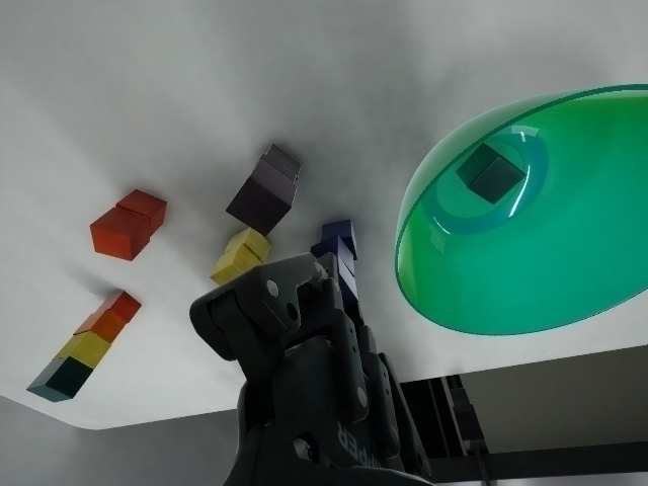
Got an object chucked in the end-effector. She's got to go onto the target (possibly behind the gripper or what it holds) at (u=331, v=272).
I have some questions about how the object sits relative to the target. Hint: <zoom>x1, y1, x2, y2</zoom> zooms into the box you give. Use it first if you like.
<zoom>270, 200, 380, 310</zoom>
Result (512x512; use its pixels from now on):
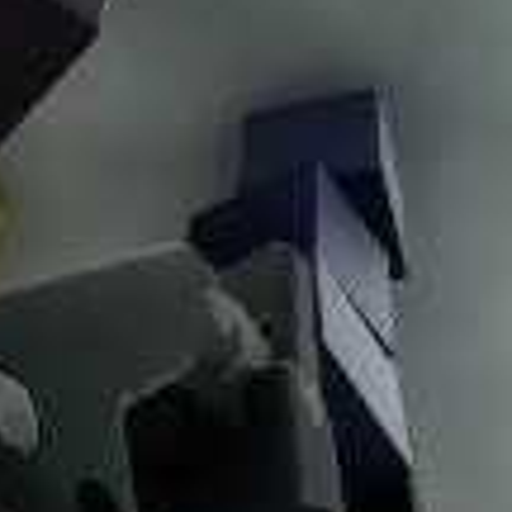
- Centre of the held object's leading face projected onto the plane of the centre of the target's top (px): [284, 315]

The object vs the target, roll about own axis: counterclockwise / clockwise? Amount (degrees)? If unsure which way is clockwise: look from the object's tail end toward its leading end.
0.9° clockwise
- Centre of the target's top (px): [286, 337]

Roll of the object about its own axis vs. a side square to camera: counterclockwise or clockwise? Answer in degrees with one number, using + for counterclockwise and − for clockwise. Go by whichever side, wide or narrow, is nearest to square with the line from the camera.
28.6
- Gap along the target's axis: 7.2 mm

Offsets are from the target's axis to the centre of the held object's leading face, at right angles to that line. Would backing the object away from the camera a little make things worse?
No
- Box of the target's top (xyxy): [172, 251, 397, 415]
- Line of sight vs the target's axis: 43.4°

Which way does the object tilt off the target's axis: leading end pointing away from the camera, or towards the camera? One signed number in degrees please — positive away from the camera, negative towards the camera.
11.1

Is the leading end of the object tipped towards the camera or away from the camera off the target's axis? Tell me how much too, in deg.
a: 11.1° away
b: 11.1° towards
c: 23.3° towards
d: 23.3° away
a
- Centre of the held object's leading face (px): [283, 348]
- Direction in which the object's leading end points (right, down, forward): [0.00, -0.44, 0.90]
